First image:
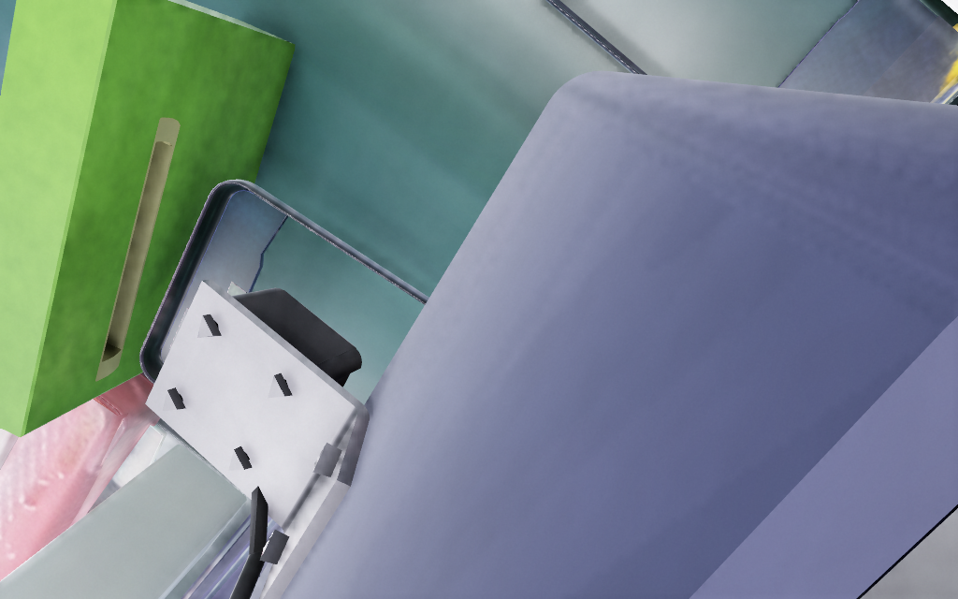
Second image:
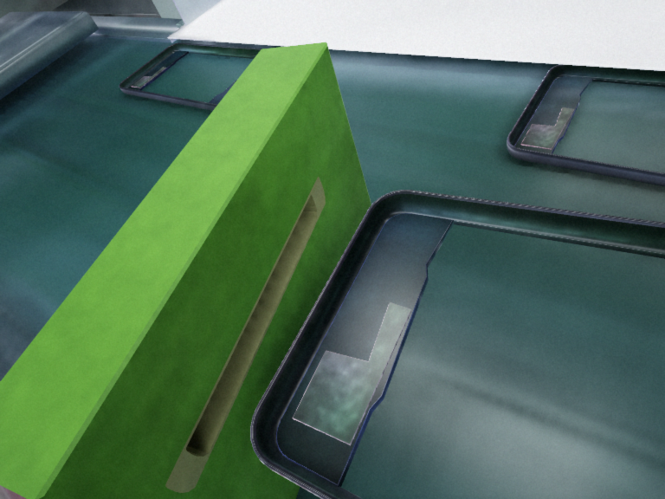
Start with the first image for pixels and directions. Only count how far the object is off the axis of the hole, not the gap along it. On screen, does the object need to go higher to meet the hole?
No
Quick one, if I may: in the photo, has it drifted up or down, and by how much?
Up, 0.8 mm
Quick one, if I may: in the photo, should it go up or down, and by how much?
Down, 0.8 mm
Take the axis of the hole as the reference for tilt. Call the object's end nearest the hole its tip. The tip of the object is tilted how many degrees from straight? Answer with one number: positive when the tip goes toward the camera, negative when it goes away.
+2°
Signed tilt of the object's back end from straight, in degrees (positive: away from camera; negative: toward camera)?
+2°
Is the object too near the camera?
Yes
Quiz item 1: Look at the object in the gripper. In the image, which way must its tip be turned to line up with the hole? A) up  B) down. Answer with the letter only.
B
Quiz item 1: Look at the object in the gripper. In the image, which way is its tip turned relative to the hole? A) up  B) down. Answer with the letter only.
A
